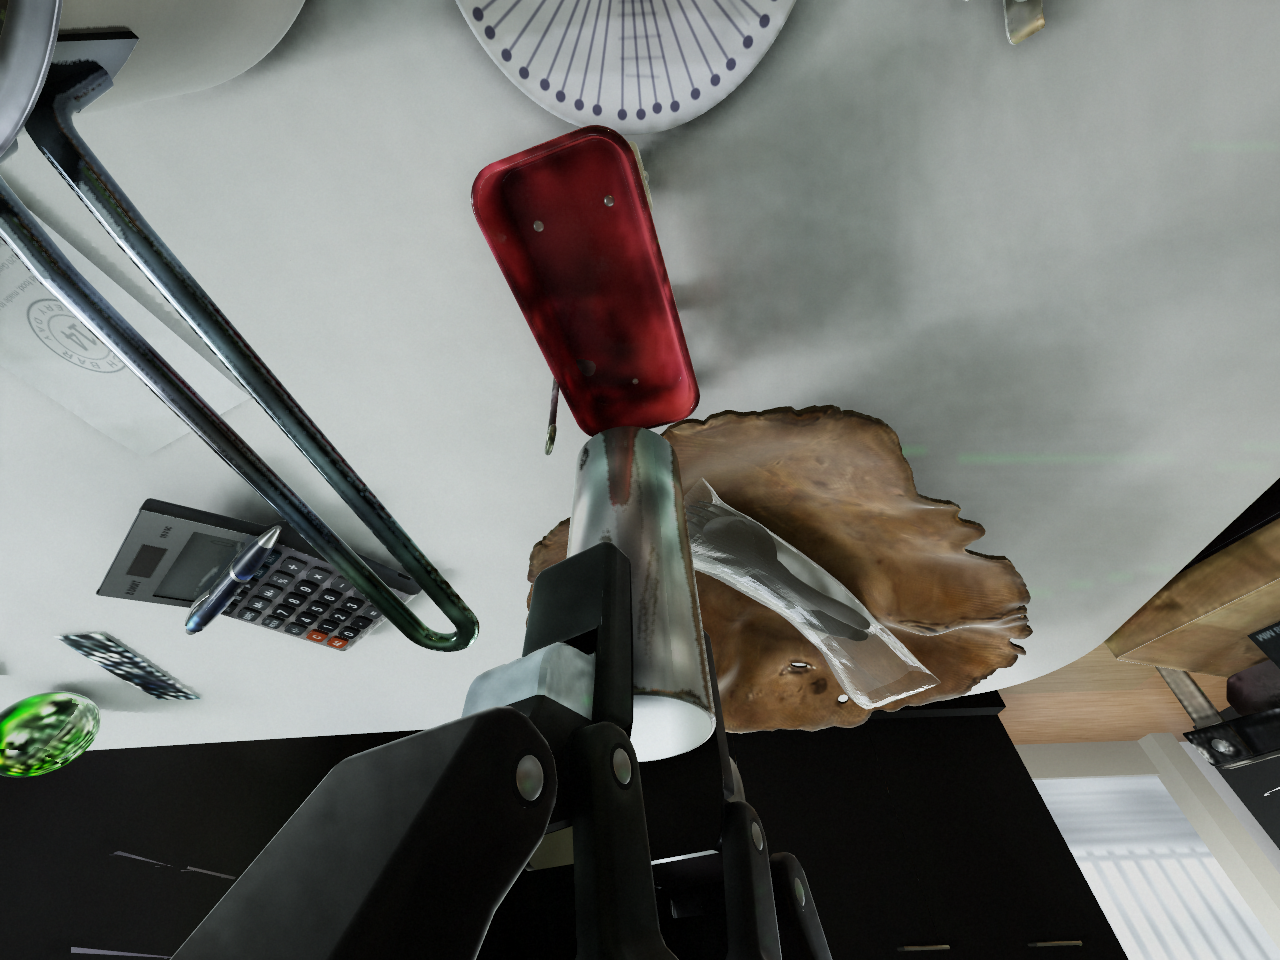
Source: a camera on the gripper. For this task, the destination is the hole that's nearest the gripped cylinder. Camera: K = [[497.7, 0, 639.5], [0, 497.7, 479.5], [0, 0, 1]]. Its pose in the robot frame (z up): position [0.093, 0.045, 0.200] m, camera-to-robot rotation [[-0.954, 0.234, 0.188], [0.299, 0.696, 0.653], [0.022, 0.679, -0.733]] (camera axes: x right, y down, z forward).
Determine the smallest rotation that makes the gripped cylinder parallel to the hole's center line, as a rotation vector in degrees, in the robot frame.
[-1, 1, 0]
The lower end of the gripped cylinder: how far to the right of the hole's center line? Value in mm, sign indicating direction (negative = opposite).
9.8
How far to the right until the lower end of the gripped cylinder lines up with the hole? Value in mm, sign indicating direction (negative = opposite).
-9.8
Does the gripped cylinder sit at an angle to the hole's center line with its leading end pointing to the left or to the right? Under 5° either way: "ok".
ok
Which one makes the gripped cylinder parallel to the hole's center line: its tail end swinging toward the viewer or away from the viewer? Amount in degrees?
1.7° away
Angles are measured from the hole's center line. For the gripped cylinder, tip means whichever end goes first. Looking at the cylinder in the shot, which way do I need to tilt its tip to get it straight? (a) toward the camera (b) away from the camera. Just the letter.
a
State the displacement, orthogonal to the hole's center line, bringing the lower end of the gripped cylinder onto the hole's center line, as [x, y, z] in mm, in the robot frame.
[-2.1, -33.0, 0.0]
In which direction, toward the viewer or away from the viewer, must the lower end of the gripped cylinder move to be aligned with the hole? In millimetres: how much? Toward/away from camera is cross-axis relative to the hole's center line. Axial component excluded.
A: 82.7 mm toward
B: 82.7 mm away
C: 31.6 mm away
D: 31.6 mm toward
D
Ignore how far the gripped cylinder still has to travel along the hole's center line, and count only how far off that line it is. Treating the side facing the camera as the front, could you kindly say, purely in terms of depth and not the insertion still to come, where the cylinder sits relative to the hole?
Behind it
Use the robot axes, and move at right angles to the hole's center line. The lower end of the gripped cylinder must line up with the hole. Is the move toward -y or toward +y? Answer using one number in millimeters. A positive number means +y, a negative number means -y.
-33.0
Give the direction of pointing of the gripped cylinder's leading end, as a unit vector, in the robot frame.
[0.02, 0.02, -1.00]
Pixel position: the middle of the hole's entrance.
(601, 316)
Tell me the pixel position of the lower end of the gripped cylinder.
(627, 467)
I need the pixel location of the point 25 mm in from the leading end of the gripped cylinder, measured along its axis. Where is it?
(628, 524)
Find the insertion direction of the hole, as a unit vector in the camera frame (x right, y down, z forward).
[-0.02, -0.68, 0.73]
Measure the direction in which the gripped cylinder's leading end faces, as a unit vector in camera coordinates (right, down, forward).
[-0.03, -0.66, 0.75]
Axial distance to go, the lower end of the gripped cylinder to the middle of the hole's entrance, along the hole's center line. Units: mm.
38.1 mm
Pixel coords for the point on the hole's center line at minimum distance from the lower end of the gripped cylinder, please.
(596, 378)
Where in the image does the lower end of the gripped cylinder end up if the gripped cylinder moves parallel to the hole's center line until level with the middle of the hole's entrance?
(627, 399)
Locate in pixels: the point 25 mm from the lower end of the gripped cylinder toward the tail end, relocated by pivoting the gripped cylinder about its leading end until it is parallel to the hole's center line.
(627, 526)
